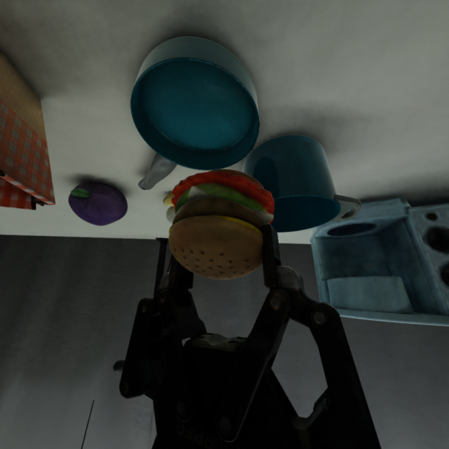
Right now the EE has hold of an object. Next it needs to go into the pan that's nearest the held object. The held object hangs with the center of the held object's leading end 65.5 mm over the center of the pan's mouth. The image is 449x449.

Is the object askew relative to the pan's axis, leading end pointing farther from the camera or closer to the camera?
farther
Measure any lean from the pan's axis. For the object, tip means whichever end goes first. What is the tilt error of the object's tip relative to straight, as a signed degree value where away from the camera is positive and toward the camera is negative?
+12°
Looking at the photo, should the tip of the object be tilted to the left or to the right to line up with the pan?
To the left.
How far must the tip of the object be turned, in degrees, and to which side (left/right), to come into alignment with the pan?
9 degrees, left
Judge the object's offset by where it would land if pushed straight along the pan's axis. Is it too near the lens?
No
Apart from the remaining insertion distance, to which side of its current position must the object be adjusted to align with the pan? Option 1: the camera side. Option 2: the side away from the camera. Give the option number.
1
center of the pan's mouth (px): [198, 131]
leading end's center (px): [227, 197]
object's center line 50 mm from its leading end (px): [217, 251]
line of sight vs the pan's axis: 42°
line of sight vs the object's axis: 49°
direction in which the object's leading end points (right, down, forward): [0.16, -0.83, 0.54]
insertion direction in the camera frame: [0.02, -0.94, 0.34]
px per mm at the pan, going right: 1.1
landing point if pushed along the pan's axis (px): [228, 138]
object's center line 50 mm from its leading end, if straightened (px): [227, 257]
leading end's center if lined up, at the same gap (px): [192, 192]
